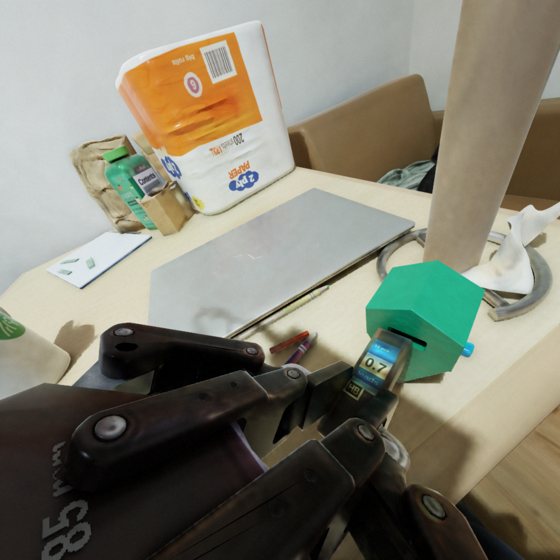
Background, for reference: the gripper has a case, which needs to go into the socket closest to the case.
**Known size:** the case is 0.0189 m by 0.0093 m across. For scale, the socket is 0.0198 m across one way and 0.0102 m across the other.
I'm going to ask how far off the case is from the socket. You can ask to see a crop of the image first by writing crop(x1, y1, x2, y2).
crop(310, 320, 460, 470)
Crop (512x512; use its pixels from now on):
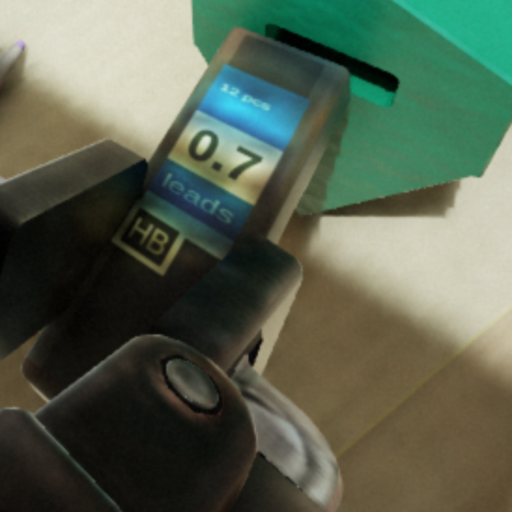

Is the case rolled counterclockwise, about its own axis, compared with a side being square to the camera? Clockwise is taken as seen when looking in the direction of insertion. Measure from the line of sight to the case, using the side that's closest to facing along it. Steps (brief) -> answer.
Across its leading end, its midline runs from [236, 36] to [353, 82]
Square to the camera, that would run from [236, 27] to [351, 90]
So it's rolled about 17° counterclockwise
=> Yes

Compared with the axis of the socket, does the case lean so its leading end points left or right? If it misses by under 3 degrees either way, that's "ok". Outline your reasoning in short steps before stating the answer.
Leading end at [291, 58]
50 mm back along its center line: [139, 325]
If it were straight, that would be at [143, 327]
The difference has a component of 5.3 px left
At about 8.39 px/mm, that's 5.3 / 8.39 = 0.6 mm
Its back end leans asin(0.6 / 50) = 1° that way, so its leading end points right
=> ok

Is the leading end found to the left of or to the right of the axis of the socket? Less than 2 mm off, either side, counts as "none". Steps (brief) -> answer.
Leading end at [291, 58], socket at [326, 64]
Gap along the axis ≈ 0.8 mm
Pushed straight in, it lands at [293, 54]
Its miss has a component of 33.7 px left
Scale that way ≈ 7.08 px/mm
Offset = 33.7 / 7.08 = 4.8 mm
=> Left

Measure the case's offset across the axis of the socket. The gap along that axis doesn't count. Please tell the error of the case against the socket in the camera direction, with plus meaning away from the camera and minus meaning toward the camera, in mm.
+2.1 mm

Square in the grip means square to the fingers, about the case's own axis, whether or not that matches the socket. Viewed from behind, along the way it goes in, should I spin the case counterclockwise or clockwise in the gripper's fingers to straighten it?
clockwise

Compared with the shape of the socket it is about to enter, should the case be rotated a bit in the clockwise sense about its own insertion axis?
Yes

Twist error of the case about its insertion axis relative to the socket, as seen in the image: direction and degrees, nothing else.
counterclockwise 7°

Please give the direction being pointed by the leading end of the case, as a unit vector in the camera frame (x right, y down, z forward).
[0.65, -0.65, 0.40]

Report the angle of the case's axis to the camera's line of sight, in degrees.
60 degrees

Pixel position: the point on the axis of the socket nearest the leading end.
[324, 68]

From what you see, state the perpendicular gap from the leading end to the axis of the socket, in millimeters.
5.2 mm
